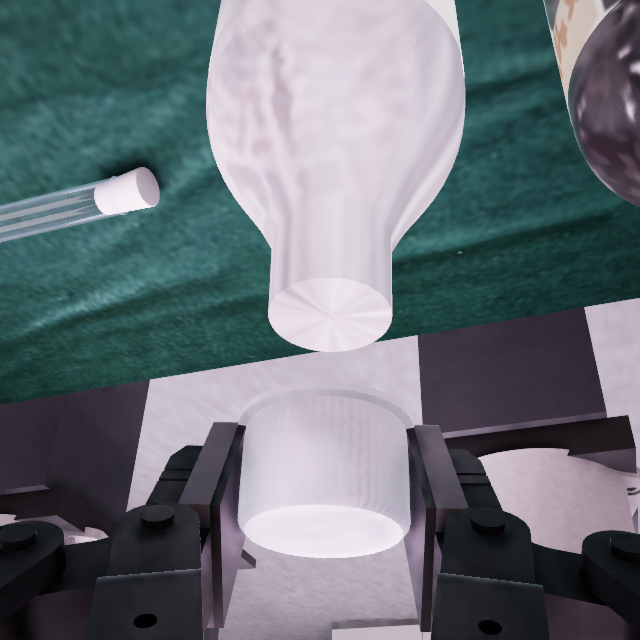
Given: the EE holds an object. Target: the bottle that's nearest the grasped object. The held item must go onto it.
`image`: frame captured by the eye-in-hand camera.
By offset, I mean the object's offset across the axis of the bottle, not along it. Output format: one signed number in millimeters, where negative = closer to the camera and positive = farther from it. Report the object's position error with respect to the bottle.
5
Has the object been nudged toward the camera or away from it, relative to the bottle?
Away from it
